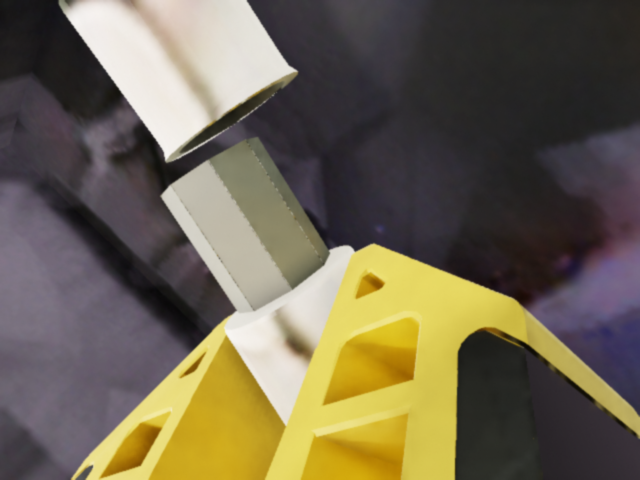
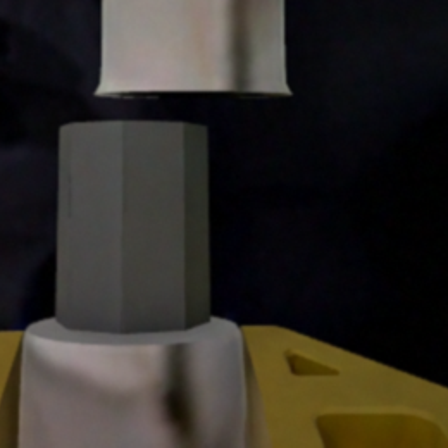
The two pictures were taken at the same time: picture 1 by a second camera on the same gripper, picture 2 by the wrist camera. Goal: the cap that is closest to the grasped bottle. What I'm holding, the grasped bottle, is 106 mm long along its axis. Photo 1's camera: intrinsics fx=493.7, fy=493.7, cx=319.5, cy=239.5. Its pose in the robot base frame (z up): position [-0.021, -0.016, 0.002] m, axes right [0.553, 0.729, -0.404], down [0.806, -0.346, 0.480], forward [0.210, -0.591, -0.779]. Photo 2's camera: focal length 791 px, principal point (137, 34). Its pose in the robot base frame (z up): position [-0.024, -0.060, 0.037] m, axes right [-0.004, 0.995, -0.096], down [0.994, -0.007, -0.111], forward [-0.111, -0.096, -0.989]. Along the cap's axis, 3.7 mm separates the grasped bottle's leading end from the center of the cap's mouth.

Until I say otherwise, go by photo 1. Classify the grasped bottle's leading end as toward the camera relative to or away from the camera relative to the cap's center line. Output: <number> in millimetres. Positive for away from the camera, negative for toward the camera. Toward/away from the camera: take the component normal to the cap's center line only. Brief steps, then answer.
Photo 1: leading end at (209, 165), cap at (232, 117)
Photo 2: leading end at (132, 125), cap at (193, 95)
Let g be the gap along the axis, d the offset away from photo 1's camera, and s the offset to the right in photo 1
s ≈ -7.0 mm
In photo 1 it looks 3.9 mm out along the axis: 1.0 g + 0.09 d = 3.9
In photo 2 it looks -7.1 mm across the axis (right is positive): -0.62 d + 0.78 s = -7.1
Solving: g = 3.7 mm, d = 2.6 mm
So: 2.6
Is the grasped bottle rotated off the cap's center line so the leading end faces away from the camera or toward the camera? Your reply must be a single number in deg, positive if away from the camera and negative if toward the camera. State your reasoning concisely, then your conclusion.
If it were straight, the grasped bottle would be seen about 88° from end-on
It's seen about 84° from end-on
Its tail end leans 88 - 84 = 4° toward the camera, so its leading end points away from the camera
So: 4
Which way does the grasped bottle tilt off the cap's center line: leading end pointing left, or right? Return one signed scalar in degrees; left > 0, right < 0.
-2
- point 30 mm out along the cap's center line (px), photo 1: (342, 278)
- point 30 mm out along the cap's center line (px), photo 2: (194, 354)
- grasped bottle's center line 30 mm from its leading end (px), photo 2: (134, 399)
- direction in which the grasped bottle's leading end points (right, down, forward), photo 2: [-0.01, -0.98, 0.20]
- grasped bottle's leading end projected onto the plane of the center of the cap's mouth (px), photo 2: (132, 94)
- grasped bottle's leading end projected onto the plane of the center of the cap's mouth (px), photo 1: (194, 145)
